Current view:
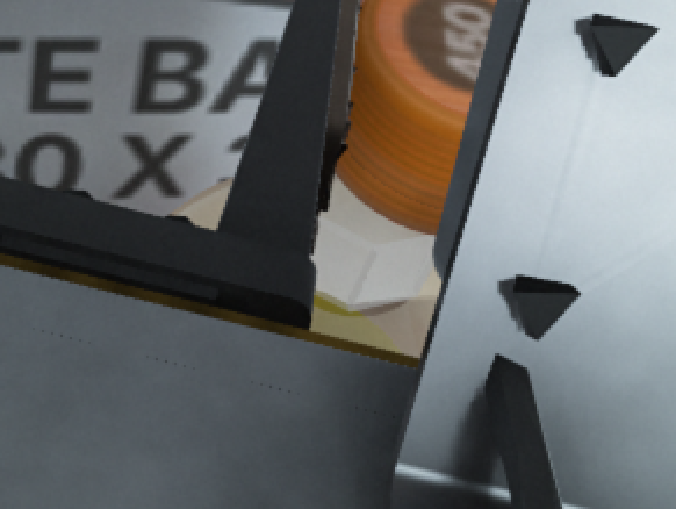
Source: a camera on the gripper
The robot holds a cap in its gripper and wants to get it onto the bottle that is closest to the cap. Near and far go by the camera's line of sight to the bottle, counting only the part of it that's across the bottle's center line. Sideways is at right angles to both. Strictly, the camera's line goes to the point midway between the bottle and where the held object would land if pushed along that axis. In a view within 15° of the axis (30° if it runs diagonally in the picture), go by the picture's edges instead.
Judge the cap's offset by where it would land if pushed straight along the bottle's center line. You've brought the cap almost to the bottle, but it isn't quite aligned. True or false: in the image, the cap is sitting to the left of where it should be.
False
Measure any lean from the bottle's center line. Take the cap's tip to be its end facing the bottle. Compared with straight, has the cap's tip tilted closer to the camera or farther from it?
Closer to the camera.
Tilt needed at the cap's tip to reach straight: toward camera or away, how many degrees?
Away, 6°
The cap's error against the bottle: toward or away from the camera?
Away
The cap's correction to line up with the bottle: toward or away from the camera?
Toward
